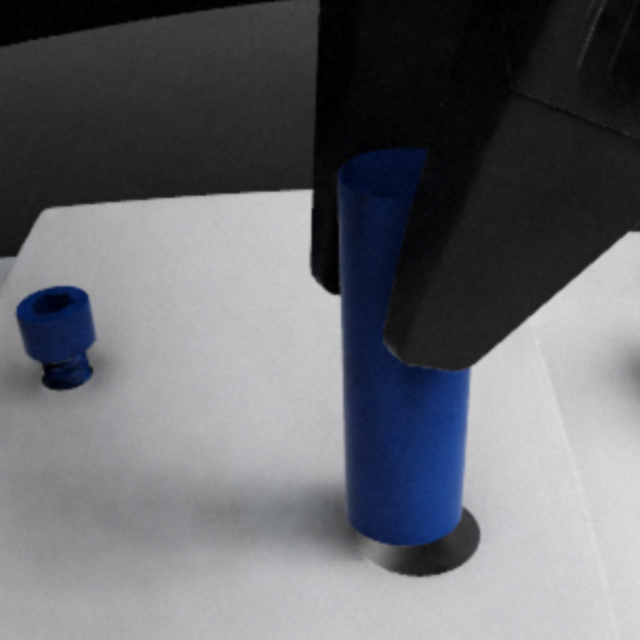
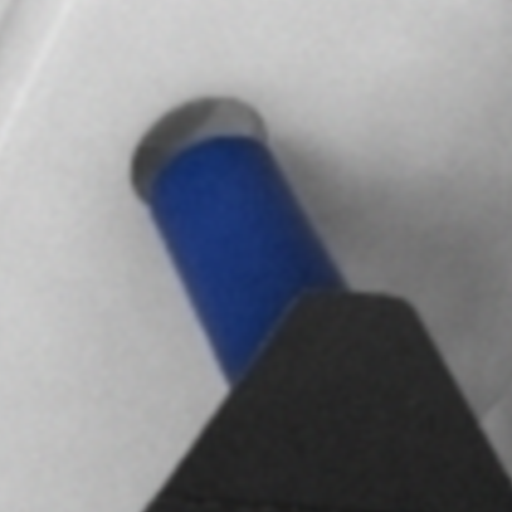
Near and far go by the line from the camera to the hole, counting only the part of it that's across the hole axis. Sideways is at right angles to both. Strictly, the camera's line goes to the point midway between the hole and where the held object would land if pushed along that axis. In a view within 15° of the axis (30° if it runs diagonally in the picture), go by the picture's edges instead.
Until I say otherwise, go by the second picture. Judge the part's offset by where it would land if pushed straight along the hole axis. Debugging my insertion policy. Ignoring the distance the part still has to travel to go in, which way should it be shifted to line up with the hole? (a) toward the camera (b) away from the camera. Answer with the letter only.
a
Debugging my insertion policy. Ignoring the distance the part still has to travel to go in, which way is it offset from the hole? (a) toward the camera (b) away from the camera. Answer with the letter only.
b
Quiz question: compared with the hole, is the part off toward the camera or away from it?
Away from it
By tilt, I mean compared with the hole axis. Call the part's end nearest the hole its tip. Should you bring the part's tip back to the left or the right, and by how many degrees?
The left, 3°
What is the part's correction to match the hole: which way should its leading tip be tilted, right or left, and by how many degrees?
Left, 3 degrees
